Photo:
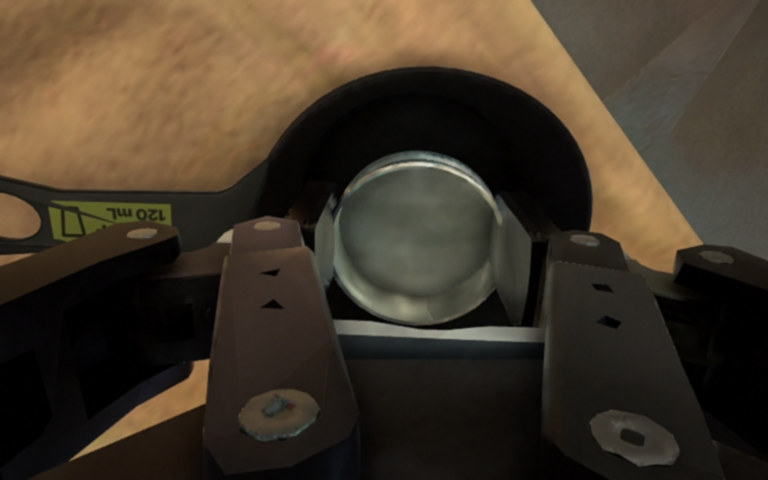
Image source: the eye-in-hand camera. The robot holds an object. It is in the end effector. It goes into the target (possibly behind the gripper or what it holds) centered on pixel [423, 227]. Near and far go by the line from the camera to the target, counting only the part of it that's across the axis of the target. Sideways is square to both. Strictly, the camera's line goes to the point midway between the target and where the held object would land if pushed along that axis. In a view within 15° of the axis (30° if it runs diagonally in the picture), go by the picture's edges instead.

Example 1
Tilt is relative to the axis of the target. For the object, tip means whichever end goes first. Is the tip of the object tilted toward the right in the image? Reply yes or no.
yes
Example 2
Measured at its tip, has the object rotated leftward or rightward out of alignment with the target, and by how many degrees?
Rightward, 10°
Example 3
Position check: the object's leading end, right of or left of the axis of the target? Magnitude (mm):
2 mm left
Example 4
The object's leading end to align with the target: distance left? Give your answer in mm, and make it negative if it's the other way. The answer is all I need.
-2
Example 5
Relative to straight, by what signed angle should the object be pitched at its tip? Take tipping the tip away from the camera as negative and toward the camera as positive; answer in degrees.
-4°
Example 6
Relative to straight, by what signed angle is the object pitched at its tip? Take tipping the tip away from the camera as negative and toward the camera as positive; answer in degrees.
+4°
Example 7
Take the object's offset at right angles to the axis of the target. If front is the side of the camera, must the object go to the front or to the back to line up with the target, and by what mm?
To the back, 2 mm.
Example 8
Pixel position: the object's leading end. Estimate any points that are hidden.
(417, 227)
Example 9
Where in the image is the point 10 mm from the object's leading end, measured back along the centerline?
(416, 245)
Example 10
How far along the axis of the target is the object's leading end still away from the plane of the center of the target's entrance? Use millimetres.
4 mm
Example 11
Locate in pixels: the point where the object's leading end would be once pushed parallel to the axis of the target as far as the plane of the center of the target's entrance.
(415, 222)
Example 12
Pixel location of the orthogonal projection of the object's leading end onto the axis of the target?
(425, 232)
